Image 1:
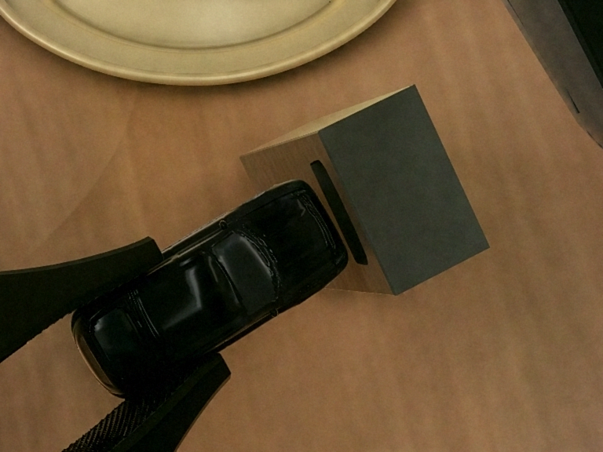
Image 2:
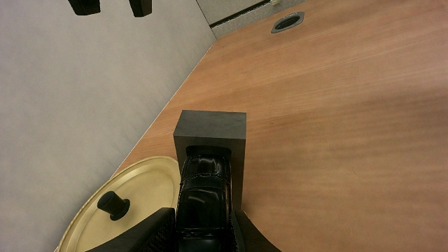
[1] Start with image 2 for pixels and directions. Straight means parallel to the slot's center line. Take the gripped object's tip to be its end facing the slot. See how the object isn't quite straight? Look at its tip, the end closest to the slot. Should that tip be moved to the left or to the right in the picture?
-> Right
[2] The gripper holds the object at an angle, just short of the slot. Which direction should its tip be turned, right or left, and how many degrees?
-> Right, 5.9 degrees
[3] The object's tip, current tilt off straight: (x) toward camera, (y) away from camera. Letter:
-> x
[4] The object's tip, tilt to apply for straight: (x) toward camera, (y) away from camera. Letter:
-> y
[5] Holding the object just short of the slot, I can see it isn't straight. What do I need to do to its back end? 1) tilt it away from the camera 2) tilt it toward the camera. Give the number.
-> 2
